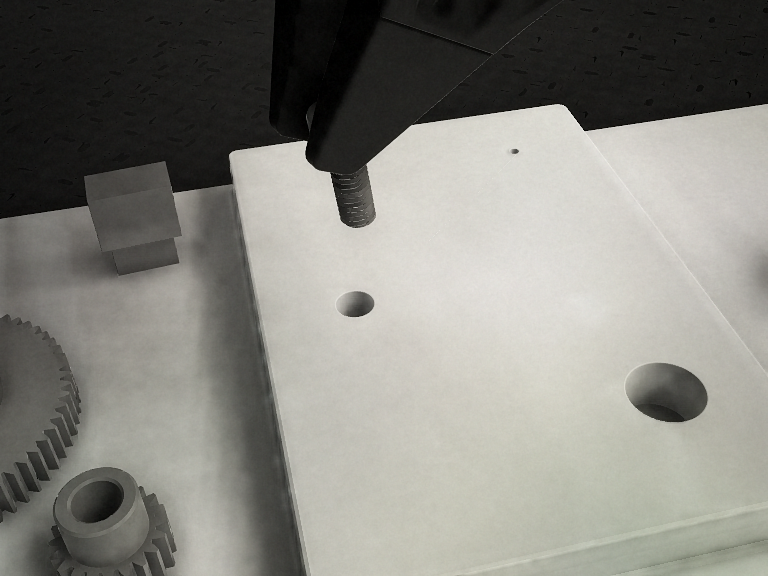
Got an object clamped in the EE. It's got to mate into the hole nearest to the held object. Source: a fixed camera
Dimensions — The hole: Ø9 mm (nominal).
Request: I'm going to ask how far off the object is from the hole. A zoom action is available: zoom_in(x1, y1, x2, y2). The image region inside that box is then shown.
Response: zoom_in(260, 150, 470, 360)
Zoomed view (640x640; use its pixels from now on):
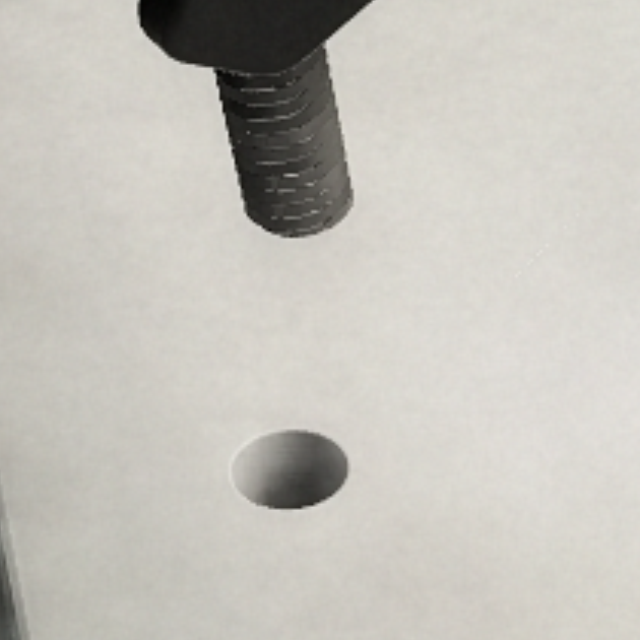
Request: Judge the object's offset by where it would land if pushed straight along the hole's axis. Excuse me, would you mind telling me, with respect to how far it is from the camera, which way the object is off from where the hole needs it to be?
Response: Too far from the camera
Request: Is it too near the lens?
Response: No
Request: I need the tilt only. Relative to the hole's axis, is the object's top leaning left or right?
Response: Left
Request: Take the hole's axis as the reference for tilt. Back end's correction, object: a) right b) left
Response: a
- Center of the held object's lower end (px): (299, 204)
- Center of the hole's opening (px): (289, 468)
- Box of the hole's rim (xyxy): [232, 430, 346, 507]
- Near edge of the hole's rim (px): (291, 507)
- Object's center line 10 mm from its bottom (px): (277, 96)
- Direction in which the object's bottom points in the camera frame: [0.14, 0.70, 0.70]
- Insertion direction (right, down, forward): [0.03, 0.75, 0.66]
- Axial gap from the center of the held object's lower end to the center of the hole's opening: 24.6 mm
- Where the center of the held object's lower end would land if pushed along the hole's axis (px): (313, 456)
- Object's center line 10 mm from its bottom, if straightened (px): (293, 89)
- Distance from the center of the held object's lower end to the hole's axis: 2.3 mm
